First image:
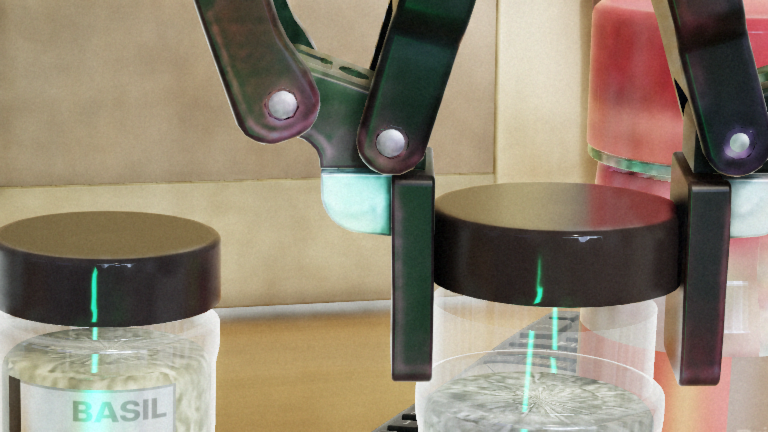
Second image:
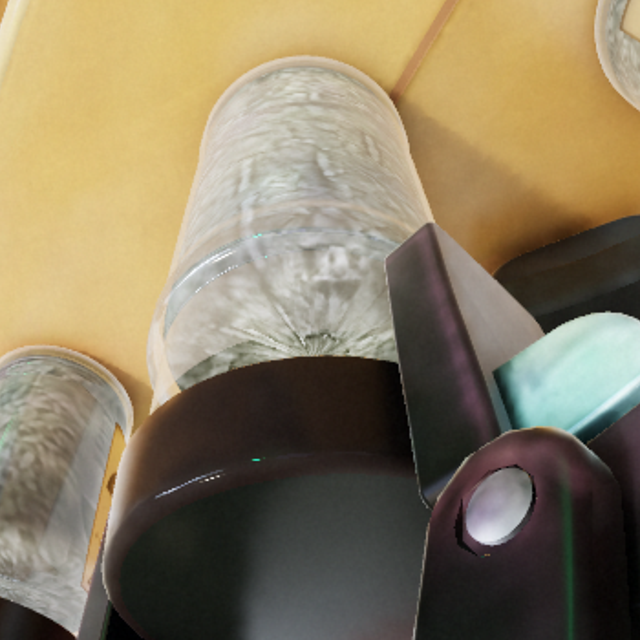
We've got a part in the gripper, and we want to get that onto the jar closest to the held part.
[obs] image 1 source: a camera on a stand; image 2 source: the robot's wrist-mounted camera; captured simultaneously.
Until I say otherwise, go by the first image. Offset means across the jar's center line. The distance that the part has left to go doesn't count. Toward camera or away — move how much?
1.4 mm toward the camera.
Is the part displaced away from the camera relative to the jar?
Yes
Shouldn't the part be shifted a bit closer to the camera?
Yes
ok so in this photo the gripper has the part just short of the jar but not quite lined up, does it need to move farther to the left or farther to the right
farther to the left
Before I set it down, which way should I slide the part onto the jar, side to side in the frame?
Left
